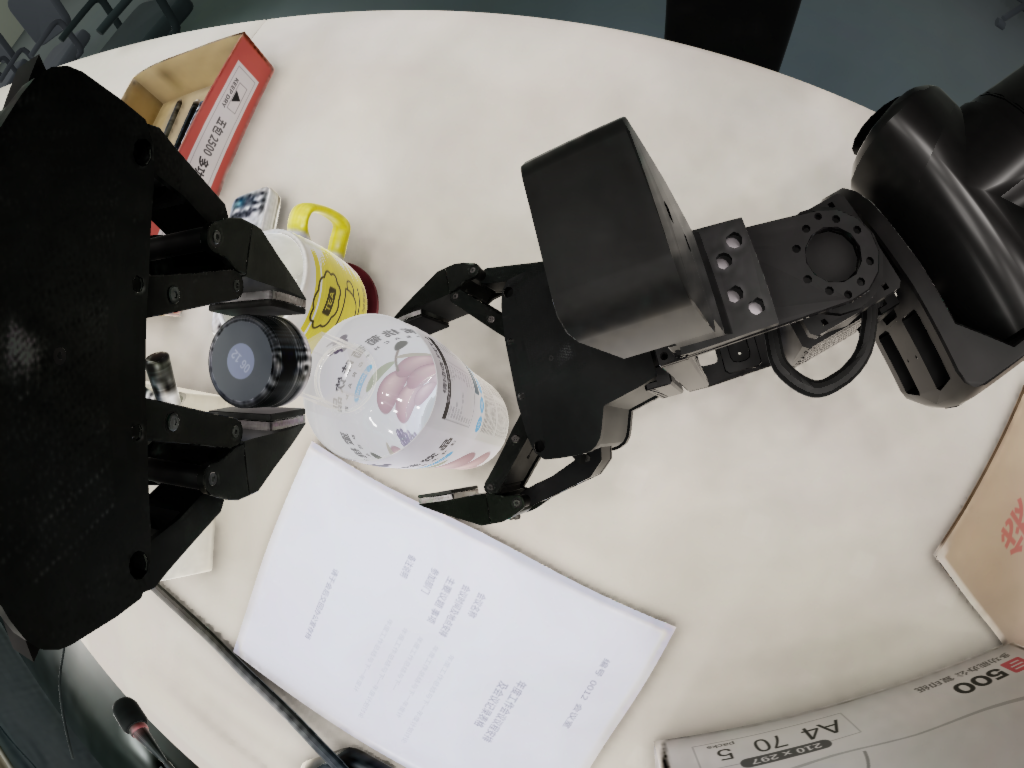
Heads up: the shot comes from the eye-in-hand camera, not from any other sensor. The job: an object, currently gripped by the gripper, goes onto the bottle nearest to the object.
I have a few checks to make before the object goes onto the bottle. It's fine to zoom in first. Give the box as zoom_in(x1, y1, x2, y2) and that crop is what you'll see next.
zoom_in(210, 280, 410, 480)
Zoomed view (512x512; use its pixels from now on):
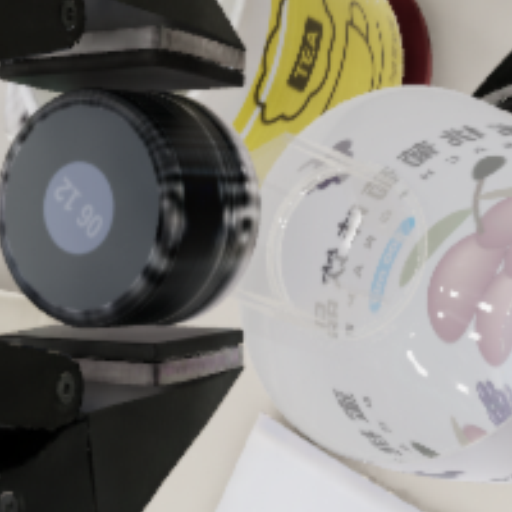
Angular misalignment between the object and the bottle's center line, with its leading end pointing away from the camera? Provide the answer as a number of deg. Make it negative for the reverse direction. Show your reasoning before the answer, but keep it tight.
Leading end at [164, 208]
20 mm back along its center line: [79, 207]
If it were straight, that would be at [72, 174]
The difference has a component of 15.3 px toward the camera
At about 5.52 px/mm, that's 15.3 / 5.52 = 2.8 mm
Its rear end leans asin(2.8 / 20) = 8° that way, so its leading end points away from the camera
So: 8
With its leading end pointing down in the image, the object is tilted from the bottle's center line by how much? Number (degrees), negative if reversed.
-10
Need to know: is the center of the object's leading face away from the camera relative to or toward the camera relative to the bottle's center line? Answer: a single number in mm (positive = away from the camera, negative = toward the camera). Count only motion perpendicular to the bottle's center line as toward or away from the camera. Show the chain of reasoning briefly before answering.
Leading end at [164, 208], bottle at [279, 223]
Gap along the axis ≈ 8.8 mm
Pushed straight on, it lands at [200, 222]
Its miss has a component of 74.7 px away from the camera
Scale that way ≈ 5.54 px/mm
Offset = 74.7 / 5.54 = 13.5 mm
So: 13.5
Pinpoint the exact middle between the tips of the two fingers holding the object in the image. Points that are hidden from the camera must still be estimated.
[158, 208]
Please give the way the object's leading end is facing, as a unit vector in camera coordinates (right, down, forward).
[0.11, -0.03, 0.99]
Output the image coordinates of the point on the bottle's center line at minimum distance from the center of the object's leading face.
[244, 210]
